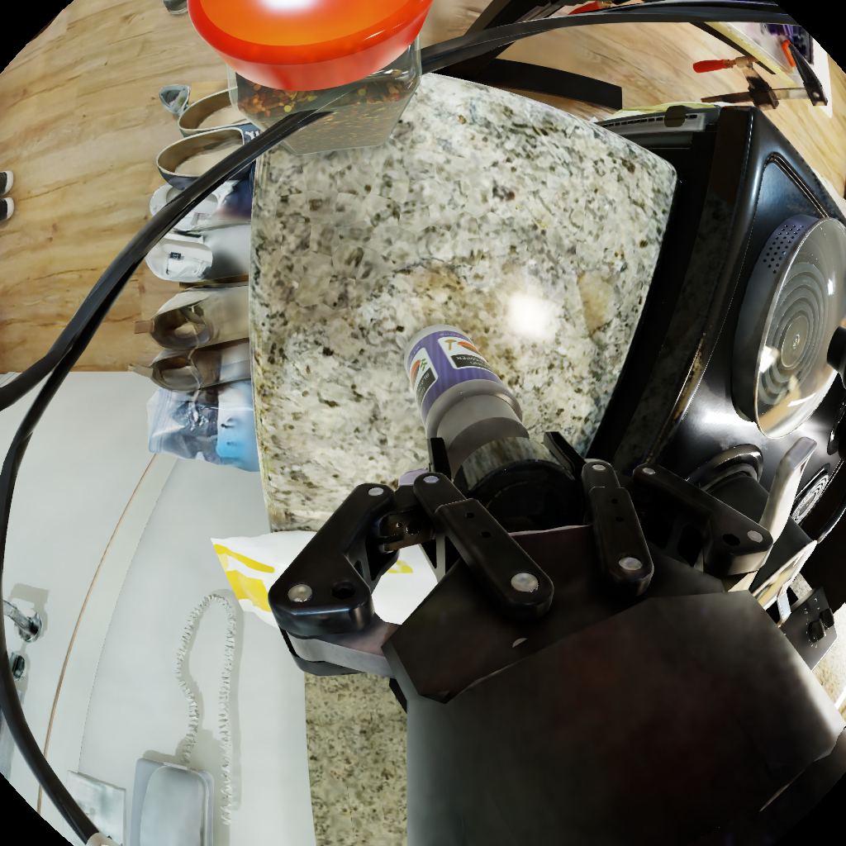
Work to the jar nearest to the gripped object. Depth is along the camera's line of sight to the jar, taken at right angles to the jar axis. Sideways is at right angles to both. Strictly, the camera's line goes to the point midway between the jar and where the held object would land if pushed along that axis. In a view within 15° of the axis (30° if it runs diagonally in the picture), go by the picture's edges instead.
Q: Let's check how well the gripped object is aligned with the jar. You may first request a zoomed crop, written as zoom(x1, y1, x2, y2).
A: zoom(410, 370, 610, 570)
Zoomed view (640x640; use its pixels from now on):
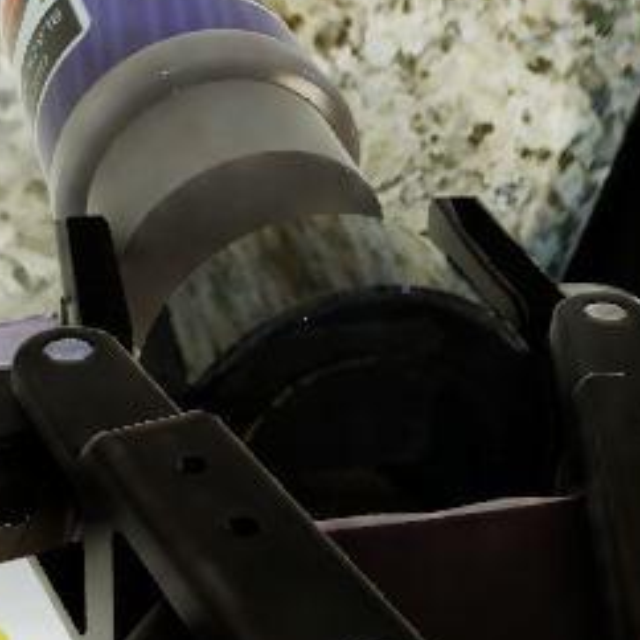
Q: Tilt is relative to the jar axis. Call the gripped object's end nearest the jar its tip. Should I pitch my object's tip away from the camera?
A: No.
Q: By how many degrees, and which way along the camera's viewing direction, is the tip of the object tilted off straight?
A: 17° away from the camera
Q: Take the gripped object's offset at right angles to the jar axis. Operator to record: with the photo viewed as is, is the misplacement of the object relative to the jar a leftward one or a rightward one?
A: Rightward
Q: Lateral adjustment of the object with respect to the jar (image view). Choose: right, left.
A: Left
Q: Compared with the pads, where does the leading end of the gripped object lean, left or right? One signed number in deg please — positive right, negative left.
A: -1
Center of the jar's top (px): (254, 272)
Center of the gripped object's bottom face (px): (316, 387)
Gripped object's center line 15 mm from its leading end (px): (348, 451)
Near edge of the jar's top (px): (202, 170)
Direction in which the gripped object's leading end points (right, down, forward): [-0.04, -0.31, 0.95]
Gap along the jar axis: 23 mm
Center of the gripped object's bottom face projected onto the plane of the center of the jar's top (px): (258, 271)
